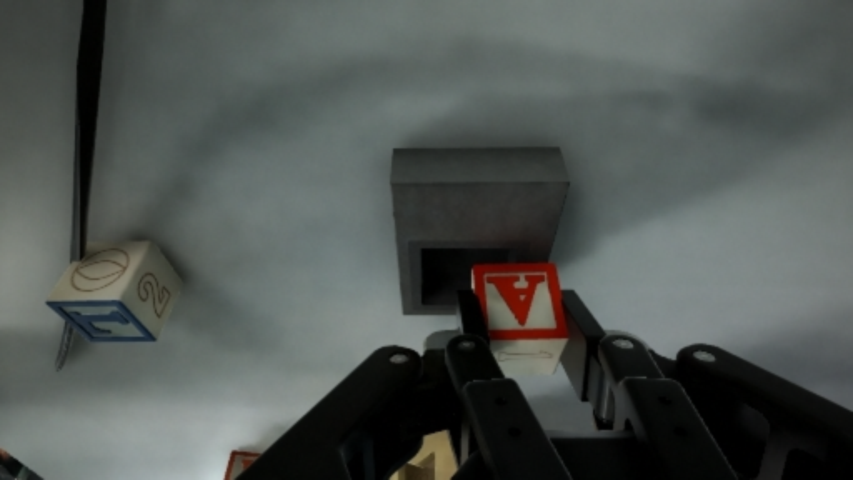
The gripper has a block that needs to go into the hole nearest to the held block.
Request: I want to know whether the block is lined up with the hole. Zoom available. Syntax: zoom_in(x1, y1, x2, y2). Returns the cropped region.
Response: zoom_in(320, 130, 670, 480)
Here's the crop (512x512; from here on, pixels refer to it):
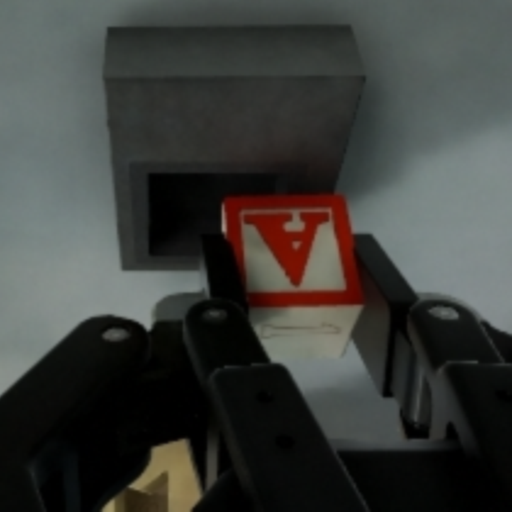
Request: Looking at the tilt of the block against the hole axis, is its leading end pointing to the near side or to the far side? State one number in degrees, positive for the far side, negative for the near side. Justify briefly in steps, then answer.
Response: Leading end at (278, 227)
30 mm back along its center line: (292, 334)
If it were straight, that would be at (292, 329)
The difference has a component of 5.0 px to the far side
At about 2.06 px/mm, that's 5.0 / 2.06 = 2.4 mm
Its rear end leans asin(2.4 / 30) = 5° that way, so its leading end points to the near side
Final answer: -5
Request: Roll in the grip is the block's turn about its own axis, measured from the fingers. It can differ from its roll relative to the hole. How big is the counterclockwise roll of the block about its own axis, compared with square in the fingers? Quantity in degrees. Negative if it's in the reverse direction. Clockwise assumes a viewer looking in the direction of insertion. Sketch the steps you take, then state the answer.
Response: Across its leading end, its midline runs from (221, 228) to (335, 225)
Square in the fingers, that would run from (221, 227) to (334, 226)
So it's rolled about 2° counterclockwise
Final answer: +2
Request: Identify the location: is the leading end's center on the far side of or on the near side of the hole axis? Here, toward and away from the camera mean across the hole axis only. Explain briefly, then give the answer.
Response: Leading end at (278, 227), hole at (214, 217)
Gap along the axis ≈ 1.6 mm
Pushed straight in, it lands at (277, 222)
Its miss has a component of 10.2 px to the far side
Scale that way ≈ 2.3 px/mm
Offset = 10.2 / 2.3 = 4.4 mm
Final answer: far side
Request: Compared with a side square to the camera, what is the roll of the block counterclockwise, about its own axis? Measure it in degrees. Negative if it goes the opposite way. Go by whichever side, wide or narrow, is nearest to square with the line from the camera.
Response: -9
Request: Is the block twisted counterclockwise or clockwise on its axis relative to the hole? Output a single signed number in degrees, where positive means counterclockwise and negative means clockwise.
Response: +2
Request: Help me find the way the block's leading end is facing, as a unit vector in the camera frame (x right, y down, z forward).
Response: [0.00, -0.79, 0.62]
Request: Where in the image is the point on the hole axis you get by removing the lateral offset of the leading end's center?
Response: (214, 222)
